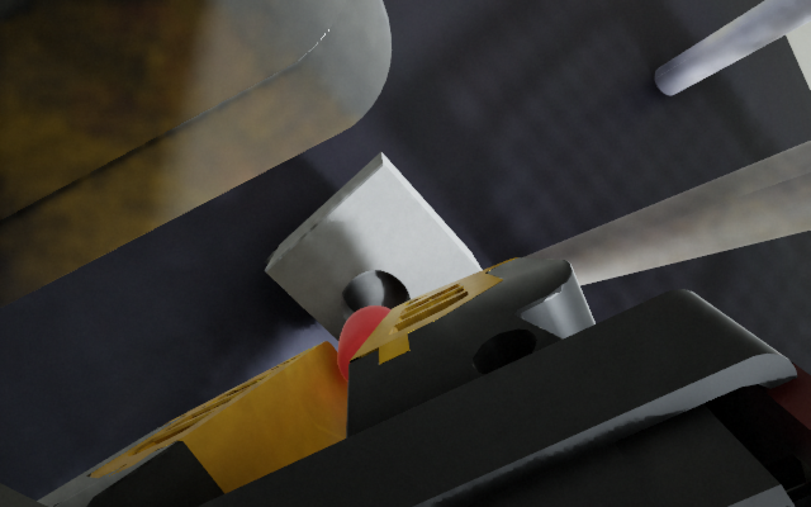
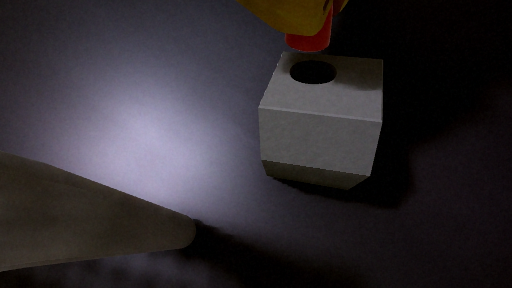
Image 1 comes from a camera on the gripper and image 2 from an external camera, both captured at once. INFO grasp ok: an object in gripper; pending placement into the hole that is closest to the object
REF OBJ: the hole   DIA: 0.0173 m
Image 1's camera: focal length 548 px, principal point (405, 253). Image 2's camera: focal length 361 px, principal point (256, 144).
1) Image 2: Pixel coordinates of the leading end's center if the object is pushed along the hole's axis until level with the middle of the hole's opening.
(305, 66)

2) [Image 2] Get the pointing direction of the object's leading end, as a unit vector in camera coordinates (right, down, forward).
[-0.03, 0.74, 0.67]

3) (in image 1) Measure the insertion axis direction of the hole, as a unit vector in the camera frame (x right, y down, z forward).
[-0.06, -0.29, 0.96]

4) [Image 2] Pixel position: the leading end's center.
(306, 41)

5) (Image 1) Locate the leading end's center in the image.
(375, 337)

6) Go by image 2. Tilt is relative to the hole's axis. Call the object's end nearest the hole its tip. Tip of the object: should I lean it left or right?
Right.

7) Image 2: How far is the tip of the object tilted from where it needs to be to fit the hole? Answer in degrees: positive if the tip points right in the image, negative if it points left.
-4°

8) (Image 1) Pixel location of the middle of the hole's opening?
(375, 303)

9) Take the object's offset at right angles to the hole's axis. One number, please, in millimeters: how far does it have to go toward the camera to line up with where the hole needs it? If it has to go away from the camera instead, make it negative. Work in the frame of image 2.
+3 mm

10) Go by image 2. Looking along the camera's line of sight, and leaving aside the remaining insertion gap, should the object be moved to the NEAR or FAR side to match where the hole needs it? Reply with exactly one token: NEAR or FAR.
NEAR

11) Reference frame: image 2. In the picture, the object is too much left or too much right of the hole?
Too much left

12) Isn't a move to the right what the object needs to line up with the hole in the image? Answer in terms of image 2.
Yes

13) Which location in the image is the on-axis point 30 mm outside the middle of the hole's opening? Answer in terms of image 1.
(376, 359)

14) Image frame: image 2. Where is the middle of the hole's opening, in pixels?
(313, 71)

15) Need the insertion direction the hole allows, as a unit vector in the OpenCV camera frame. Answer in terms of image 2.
[0.05, 0.75, 0.66]

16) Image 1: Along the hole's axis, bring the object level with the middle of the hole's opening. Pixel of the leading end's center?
(375, 320)

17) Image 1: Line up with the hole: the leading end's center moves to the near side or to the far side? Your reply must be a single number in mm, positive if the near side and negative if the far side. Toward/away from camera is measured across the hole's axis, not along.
+4
